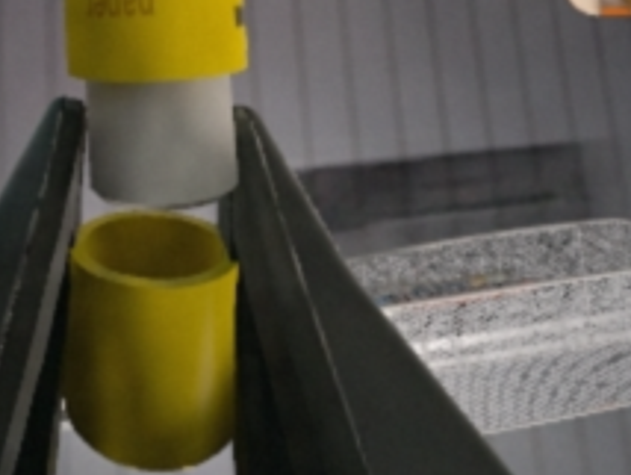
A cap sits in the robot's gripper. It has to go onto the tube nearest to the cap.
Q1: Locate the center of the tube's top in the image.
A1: (163, 187)

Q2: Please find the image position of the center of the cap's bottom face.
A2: (153, 243)

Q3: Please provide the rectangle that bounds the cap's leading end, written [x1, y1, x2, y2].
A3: [68, 210, 240, 288]

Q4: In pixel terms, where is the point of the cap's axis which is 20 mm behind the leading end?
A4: (152, 387)

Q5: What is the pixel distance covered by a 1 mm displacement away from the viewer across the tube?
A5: 2.4

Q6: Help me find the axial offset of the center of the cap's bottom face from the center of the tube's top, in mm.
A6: 11.8 mm

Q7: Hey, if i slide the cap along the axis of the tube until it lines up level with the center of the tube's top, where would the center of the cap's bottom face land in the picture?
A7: (149, 161)

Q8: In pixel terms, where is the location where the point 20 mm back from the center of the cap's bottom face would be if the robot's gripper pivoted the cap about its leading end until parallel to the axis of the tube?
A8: (162, 390)

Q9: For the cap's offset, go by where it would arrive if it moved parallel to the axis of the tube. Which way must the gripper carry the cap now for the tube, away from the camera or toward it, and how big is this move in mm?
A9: Toward the camera, 12.6 mm.

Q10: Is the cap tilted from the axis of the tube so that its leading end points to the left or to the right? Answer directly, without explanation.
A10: Right
